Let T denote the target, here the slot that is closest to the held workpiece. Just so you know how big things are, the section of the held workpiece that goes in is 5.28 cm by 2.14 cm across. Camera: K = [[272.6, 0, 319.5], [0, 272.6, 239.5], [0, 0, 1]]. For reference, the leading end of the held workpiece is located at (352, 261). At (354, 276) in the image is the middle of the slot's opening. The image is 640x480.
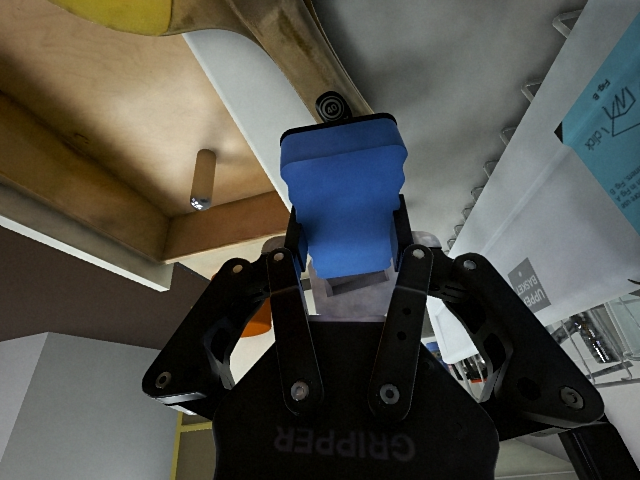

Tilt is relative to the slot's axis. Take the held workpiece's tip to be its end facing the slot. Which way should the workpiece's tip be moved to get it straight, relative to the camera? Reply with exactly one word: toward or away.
away

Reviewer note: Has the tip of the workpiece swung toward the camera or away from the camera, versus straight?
The tip has swung 3° toward the camera.

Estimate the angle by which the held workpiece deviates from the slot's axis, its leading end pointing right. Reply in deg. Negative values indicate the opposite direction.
-8

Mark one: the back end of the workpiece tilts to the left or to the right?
right

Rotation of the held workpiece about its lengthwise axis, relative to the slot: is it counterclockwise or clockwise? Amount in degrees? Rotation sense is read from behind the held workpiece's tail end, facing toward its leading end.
Clockwise, 5°

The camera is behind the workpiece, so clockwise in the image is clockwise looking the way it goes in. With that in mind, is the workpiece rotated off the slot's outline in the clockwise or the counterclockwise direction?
It's rotated off in the clockwise direction.

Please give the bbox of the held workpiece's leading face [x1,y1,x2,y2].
[319, 244, 387, 279]

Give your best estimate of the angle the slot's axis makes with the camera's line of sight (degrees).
22°

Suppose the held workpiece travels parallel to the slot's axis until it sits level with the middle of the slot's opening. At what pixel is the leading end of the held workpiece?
(358, 278)

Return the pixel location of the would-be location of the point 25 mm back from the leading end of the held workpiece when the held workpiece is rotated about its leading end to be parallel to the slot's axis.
(346, 246)
